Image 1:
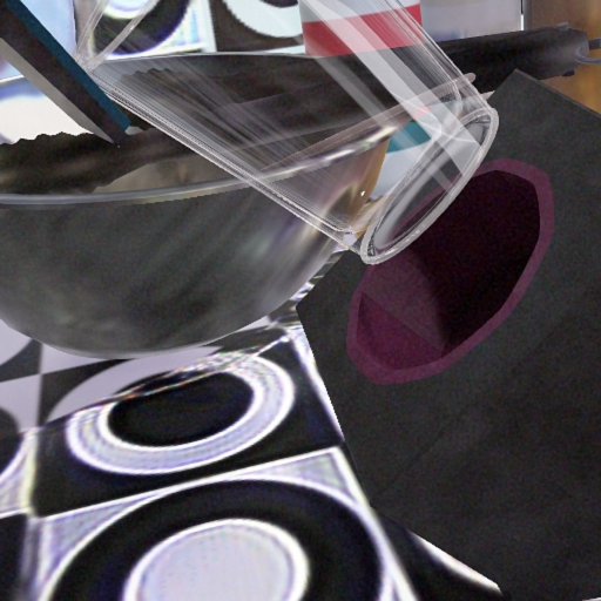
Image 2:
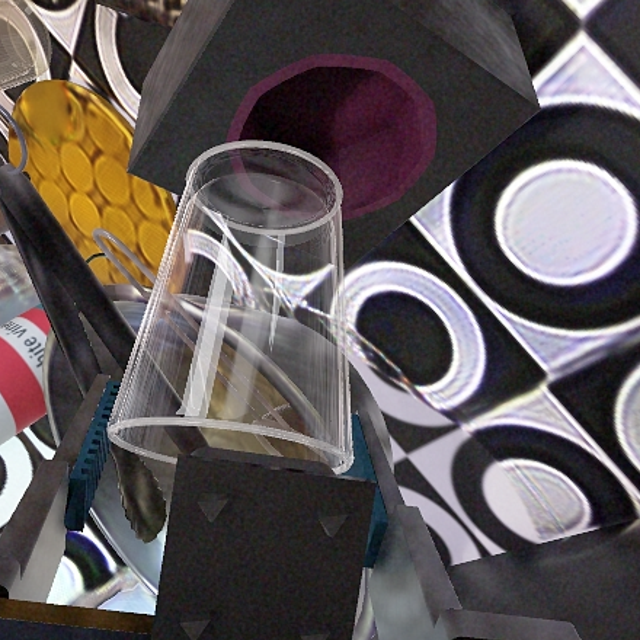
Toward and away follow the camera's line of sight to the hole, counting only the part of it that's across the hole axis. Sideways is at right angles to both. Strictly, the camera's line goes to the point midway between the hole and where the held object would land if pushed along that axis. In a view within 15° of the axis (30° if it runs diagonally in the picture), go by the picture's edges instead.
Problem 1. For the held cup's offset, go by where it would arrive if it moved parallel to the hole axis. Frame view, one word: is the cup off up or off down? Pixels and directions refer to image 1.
up
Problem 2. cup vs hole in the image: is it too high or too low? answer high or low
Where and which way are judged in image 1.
high
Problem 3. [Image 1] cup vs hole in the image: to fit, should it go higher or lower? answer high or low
low
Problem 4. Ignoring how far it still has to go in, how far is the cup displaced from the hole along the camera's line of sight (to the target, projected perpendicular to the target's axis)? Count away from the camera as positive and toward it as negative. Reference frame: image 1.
+20.5 mm
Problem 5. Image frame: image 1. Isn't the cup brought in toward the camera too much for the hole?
No
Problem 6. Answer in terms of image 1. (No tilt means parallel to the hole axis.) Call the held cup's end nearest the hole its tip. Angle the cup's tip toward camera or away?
away
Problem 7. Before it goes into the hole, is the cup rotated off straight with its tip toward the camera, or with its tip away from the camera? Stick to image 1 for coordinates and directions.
It's rotated with its tip toward the camera.
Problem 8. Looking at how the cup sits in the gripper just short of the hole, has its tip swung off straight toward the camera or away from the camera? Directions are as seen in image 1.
Its tip has swung 13° toward the camera.
